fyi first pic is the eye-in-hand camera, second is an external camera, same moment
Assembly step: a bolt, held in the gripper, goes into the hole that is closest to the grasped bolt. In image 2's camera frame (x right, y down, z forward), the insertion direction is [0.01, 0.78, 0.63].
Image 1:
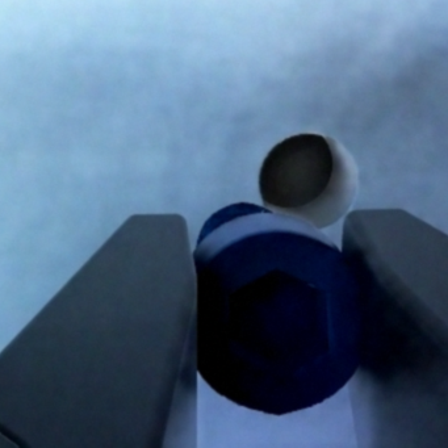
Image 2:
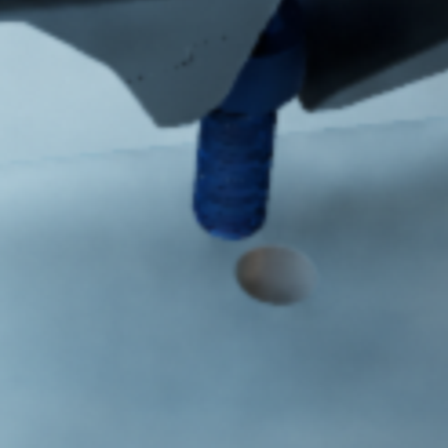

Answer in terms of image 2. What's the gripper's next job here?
Shift the bolt 5.9 mm to the right and 6.0 mm further from the camera. Then push it straight in.

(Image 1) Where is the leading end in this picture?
(242, 248)

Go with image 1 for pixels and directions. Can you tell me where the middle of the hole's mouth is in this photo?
(308, 181)

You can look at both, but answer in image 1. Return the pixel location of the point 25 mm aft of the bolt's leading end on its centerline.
(273, 314)

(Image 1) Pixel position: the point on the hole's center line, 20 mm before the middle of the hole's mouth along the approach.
(344, 213)

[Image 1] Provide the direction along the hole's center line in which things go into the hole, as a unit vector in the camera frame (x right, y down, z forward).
[0.01, -0.05, 1.00]

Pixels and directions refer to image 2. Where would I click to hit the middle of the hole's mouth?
(276, 273)

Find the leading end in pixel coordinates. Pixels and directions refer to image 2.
(229, 213)

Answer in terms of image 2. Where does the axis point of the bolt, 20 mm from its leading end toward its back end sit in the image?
(242, 74)

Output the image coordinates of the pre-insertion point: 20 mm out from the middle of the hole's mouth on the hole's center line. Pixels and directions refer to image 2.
(294, 144)

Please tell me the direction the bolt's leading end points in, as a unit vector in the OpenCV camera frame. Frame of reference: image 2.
[0.03, 0.77, 0.63]

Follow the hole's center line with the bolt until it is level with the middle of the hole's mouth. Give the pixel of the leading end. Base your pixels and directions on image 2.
(218, 305)

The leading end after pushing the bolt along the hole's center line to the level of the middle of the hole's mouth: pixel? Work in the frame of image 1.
(227, 222)

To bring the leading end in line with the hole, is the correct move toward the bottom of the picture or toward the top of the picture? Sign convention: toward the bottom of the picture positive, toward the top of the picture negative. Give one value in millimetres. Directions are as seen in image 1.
-3.8

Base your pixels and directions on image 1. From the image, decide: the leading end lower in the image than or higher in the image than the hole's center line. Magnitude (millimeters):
lower, 3.8 mm
